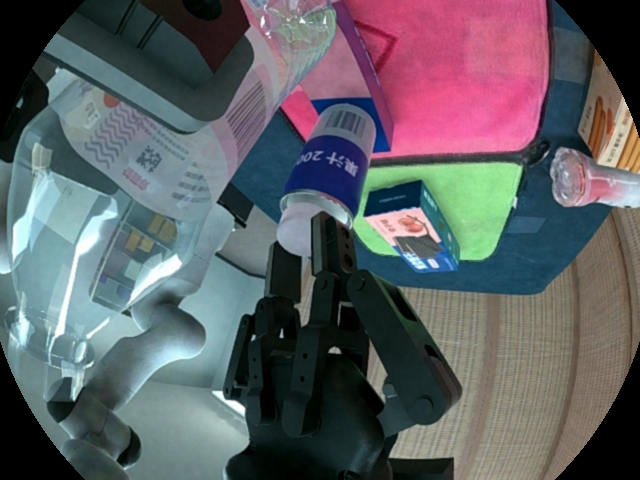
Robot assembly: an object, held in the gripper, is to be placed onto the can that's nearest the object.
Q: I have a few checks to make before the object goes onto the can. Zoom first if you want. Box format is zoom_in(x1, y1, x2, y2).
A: zoom_in(240, 140, 370, 270)
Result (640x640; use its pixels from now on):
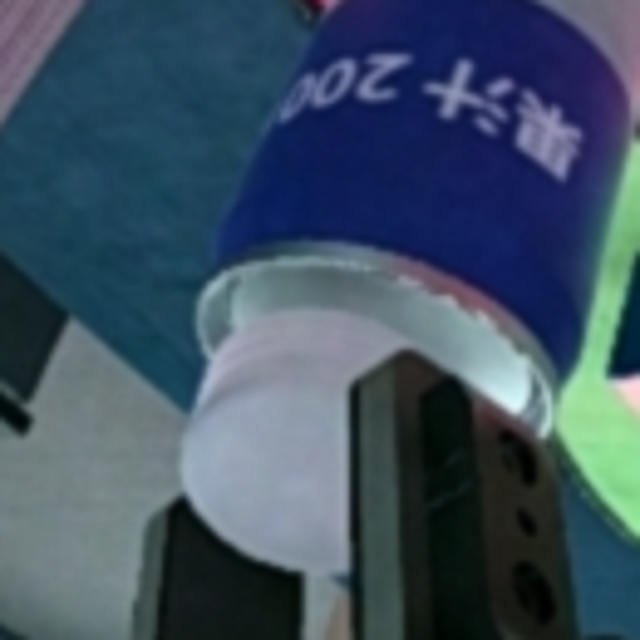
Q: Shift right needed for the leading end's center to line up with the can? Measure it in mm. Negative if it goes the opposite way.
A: 4
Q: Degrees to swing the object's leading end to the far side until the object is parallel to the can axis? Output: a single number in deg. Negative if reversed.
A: -22
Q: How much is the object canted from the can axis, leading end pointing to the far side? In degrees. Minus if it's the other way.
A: 22
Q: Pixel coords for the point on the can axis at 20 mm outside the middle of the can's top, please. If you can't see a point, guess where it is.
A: (331,488)
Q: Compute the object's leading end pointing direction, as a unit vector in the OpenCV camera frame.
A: [0.11, -0.70, 0.70]
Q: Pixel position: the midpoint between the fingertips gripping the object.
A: (324,506)
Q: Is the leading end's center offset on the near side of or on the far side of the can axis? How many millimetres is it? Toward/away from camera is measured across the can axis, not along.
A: 3 mm to the near side
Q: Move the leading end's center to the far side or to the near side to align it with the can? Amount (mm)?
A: 3 mm to the far side
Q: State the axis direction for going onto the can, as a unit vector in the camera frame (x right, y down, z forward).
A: [0.28, -0.88, 0.39]
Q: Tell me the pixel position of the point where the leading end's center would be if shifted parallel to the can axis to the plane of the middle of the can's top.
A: (352,339)
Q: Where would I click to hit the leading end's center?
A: (326,409)
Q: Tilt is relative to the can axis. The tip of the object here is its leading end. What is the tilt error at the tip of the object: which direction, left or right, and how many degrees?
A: Left, 5°
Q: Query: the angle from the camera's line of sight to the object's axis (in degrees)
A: 42
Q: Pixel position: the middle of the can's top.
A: (376,360)
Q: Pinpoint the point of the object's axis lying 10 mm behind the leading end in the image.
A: (313,462)
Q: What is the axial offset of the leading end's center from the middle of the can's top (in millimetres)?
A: 11
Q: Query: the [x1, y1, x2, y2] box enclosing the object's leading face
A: [204, 307, 452, 498]
